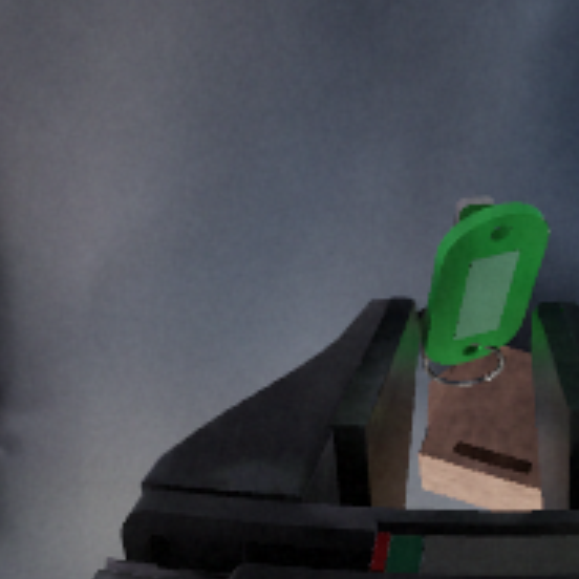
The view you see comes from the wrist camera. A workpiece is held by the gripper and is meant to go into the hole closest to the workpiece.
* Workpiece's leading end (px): (459, 385)
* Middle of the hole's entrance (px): (492, 458)
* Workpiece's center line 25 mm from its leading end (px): (472, 324)
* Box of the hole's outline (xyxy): [454, 441, 531, 473]
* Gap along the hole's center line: 31.6 mm
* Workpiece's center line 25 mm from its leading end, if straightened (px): (457, 326)
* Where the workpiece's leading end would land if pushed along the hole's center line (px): (461, 442)

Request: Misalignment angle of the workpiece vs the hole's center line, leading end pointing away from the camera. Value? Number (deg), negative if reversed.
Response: -1

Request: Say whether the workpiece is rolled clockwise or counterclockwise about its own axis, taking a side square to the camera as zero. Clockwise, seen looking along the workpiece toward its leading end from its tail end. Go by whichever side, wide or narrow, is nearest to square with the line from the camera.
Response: Counterclockwise

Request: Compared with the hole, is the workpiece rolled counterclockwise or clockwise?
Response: Counterclockwise

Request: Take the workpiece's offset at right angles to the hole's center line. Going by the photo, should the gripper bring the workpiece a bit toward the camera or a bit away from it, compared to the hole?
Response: A bit toward the camera, 4.5 mm.

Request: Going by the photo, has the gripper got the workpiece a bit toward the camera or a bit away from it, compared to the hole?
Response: A bit away from the camera, 4.5 mm.
